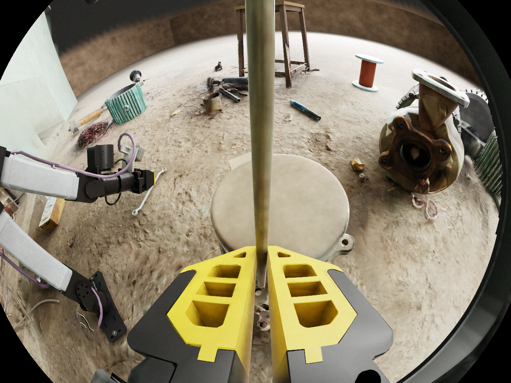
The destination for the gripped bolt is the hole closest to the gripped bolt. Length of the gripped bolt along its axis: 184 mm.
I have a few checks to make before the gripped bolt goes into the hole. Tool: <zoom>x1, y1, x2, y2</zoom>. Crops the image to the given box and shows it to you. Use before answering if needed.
<zoom>220, 240, 320, 340</zoom>
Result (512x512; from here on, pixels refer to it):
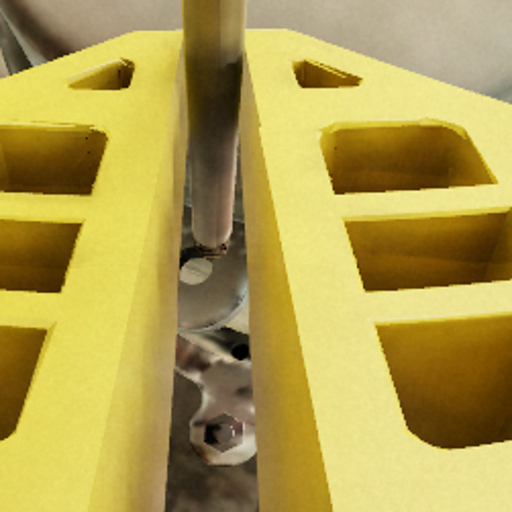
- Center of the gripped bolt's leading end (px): [211, 243]
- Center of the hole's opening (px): [192, 265]
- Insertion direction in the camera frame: [0.10, 0.63, 0.77]
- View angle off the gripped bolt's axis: 15.6 degrees
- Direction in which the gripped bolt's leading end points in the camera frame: [0.02, 0.70, 0.72]
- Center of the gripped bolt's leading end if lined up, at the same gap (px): [188, 258]
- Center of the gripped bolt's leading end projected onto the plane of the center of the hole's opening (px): [214, 251]
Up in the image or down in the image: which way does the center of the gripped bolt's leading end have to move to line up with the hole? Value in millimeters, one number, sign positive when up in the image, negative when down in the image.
-2.1
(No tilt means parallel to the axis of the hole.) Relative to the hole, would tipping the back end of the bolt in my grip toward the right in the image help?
No
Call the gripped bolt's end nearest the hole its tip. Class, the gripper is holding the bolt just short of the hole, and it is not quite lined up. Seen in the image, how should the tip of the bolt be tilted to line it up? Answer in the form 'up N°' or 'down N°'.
up 4.7°
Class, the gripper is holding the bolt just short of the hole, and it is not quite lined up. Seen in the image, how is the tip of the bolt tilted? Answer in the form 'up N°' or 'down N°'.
down 4.7°
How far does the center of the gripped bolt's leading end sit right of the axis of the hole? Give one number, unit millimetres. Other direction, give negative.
3.4
